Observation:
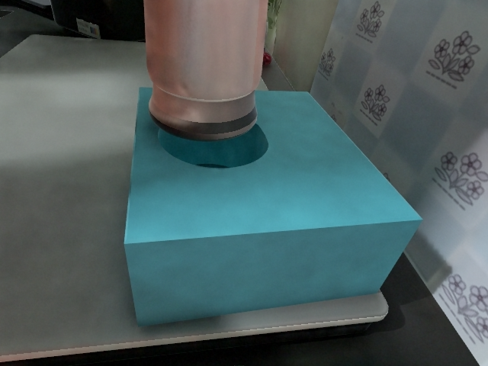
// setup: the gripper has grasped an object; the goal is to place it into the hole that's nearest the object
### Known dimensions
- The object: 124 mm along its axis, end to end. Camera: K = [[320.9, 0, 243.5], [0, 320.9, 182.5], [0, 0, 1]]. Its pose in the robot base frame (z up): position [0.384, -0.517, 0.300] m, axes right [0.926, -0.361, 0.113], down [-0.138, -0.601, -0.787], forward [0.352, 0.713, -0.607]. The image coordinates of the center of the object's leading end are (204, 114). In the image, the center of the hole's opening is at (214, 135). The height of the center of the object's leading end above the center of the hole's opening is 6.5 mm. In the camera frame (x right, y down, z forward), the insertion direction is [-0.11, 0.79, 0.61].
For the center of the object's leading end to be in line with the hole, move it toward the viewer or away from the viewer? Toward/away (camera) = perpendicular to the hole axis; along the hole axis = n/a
toward
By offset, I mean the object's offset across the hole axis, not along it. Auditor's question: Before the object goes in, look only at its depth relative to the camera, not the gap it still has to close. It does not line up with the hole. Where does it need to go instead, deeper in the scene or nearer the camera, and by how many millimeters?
Nearer the camera, 6.3 mm
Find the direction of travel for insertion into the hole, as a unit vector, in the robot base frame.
[0.00, 0.00, -1.00]
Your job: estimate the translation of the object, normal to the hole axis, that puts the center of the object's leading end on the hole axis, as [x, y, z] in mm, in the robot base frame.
[2.8, -7.5, 0.0]
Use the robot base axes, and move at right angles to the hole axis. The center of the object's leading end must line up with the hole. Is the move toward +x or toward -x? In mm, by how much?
+x, 2.8 mm
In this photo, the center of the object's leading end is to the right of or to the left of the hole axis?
left
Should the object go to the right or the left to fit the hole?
It should go to the right.
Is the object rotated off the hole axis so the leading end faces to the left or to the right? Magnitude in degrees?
right, 1 deg
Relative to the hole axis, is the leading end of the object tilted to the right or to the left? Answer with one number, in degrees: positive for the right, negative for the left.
+1
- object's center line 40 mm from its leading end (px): (207, 12)
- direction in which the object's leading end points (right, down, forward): [-0.10, 0.78, 0.62]
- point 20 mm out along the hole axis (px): (217, 91)
